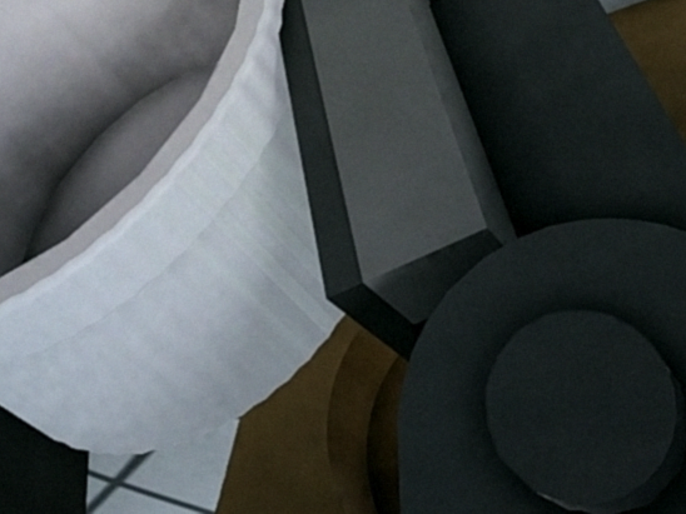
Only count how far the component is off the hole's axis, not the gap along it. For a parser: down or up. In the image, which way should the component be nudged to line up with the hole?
up

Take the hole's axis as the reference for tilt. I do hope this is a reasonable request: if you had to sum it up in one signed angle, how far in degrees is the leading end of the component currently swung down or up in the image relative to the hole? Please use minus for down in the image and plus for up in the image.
-6°

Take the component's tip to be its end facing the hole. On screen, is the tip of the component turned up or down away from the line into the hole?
down

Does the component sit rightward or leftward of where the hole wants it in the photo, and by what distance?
Leftward, 2 mm
